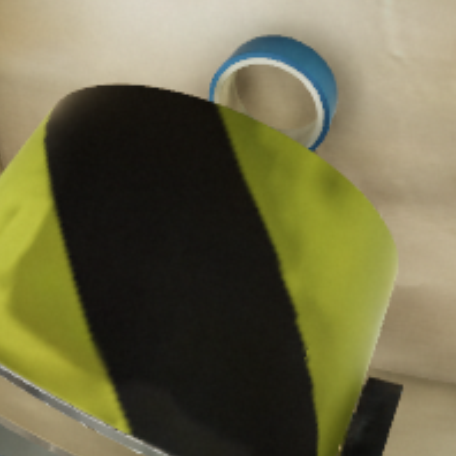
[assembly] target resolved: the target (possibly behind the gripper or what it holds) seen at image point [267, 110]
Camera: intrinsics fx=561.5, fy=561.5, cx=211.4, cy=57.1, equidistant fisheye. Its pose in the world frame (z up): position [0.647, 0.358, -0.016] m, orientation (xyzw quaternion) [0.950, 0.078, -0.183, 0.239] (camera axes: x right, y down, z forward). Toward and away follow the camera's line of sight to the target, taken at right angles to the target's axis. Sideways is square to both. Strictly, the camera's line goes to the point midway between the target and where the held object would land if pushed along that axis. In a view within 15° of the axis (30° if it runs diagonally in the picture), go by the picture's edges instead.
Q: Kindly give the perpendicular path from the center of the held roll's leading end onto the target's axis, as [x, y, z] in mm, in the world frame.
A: [0.5, 8.2, 0.0]
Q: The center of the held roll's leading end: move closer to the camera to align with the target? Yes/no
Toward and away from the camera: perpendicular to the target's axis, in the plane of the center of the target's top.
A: Yes
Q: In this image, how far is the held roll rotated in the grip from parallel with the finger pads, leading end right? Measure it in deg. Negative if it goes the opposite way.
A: 0
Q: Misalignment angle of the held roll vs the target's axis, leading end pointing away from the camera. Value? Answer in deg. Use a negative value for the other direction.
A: -16
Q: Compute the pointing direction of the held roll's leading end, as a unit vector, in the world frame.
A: [0.02, 0.29, -0.96]
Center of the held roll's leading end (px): (209, 220)
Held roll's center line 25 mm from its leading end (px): (160, 315)
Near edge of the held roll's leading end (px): (276, 126)
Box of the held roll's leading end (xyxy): [47, 82, 399, 311]
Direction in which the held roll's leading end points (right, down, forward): [0.40, -0.65, 0.64]
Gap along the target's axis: 37.2 mm
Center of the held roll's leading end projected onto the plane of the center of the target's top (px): (262, 134)
